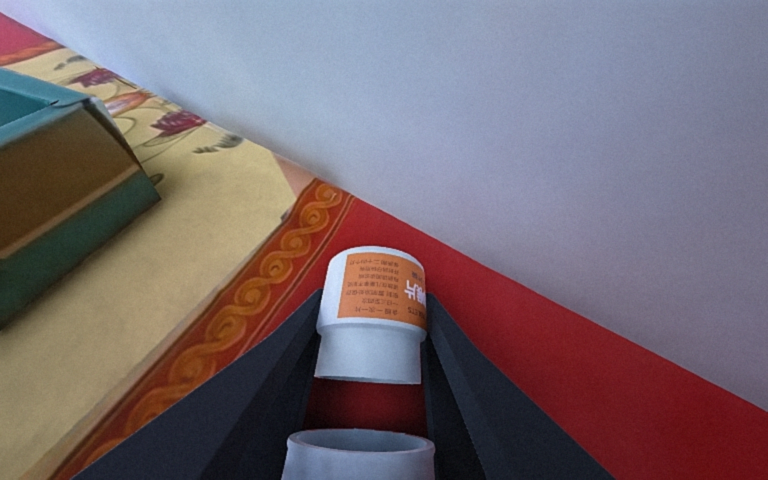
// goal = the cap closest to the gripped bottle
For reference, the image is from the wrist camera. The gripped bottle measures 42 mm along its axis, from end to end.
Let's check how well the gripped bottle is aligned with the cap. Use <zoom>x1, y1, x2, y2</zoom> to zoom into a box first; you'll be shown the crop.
<zoom>230, 210, 500, 480</zoom>
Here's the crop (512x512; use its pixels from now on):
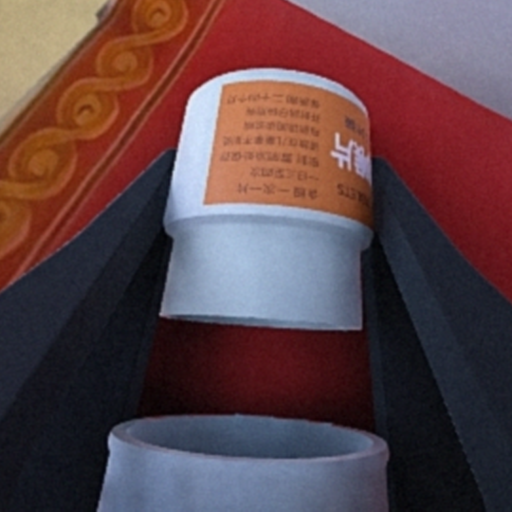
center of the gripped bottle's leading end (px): [261, 323]
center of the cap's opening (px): [251, 432]
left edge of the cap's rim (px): [129, 426]
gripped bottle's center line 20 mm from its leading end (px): [270, 208]
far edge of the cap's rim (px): [252, 416]
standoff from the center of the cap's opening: 15 mm
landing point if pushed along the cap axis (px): [253, 430]
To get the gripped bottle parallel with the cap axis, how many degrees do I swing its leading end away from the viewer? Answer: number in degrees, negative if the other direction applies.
0
